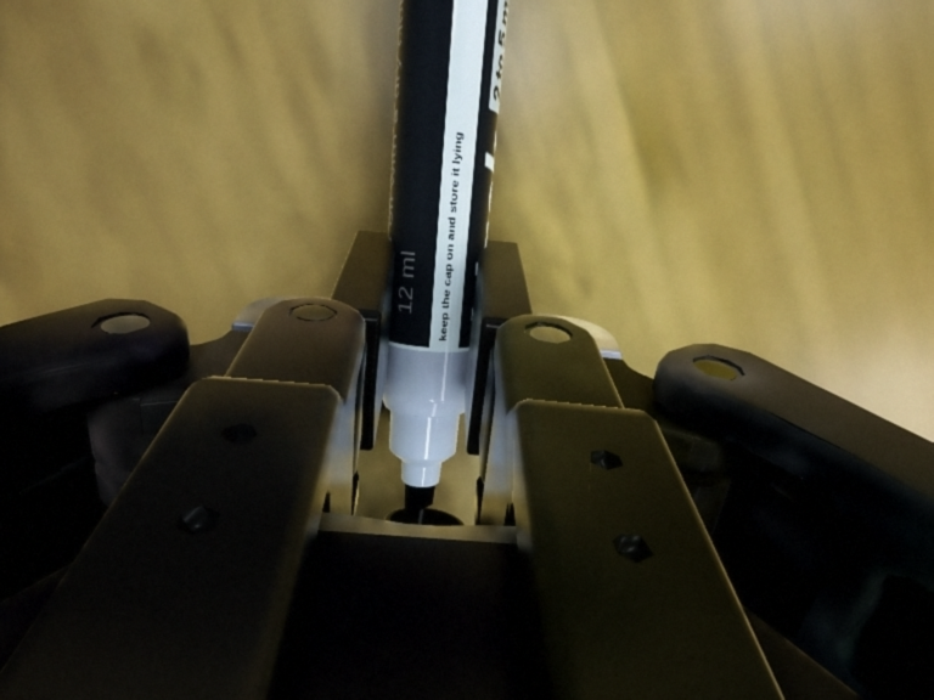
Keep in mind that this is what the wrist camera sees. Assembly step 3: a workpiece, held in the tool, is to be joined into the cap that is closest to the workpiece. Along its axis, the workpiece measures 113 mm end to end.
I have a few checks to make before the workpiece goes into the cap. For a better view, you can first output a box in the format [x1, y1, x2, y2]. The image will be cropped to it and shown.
[300, 320, 520, 540]
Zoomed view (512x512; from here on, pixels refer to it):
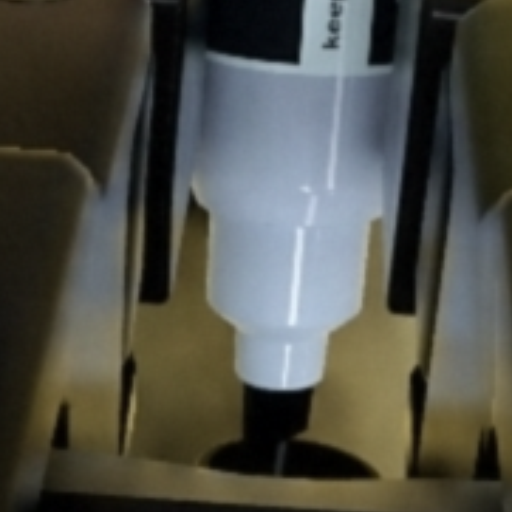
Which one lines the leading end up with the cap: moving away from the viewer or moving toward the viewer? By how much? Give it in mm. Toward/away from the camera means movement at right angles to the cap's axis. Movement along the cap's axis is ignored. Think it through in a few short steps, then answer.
Leading end at (262,455), cap at (291,473)
Gap along the axis ≈ 1.0 mm
Pushed straight in, it lands at (260,467)
Its miss has a component of 1.6 px away from the viewer
Scale that way ≈ 5.22 px/mm
Offset = 1.6 / 5.22 = 0.3 mm
So: toward, 0.3 mm
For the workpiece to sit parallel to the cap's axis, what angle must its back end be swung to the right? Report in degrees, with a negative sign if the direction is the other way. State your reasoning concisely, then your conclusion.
Leading end at (262,455)
30 mm back along its center line: (288,83)
If it were straight, that would be at (311,84)
The difference has a component of 23.2 px to the left
At about 13.18 px/mm, that's 23.2 / 13.18 = 1.8 mm
Its back end leans asin(1.8 / 30) = 3° that way, so its leading end points to the right
So: 3
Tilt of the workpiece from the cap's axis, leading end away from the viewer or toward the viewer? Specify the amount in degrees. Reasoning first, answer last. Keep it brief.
Leading end at (262,455)
30 mm back along its center line: (288,83)
If it were straight, that would be at (311,84)
The difference has a component of 1.1 px toward the viewer
At about 2.17 px/mm, that's 1.1 / 2.17 = 0.5 mm
Its back end leans asin(0.5 / 30) = 1° that way, so its leading end points away from the viewer
So: away, 1 deg
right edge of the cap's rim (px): (372,483)
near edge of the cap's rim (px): (287,509)
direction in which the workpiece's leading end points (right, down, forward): [-0.08, 0.98, 0.17]
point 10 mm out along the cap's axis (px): (307,352)
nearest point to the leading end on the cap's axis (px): (292,461)
